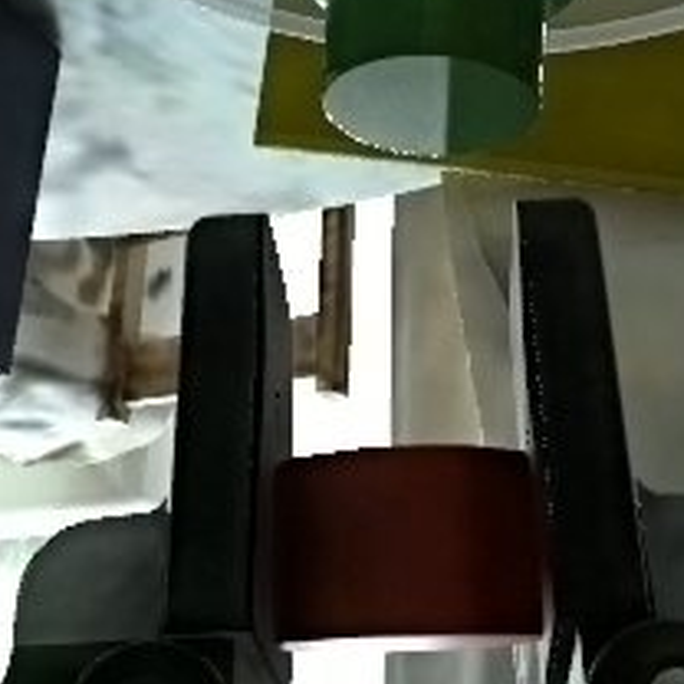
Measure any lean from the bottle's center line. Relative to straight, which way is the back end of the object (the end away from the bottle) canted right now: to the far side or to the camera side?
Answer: Far side

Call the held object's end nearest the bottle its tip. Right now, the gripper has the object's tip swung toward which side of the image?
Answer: Left

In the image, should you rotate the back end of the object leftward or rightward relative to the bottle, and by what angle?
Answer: Leftward, 6.5°

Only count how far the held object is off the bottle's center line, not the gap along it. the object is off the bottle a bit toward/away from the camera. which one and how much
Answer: away, 1.9 mm

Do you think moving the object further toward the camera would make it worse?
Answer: No

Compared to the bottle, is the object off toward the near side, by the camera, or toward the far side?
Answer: Toward the far side, 1.9 mm.
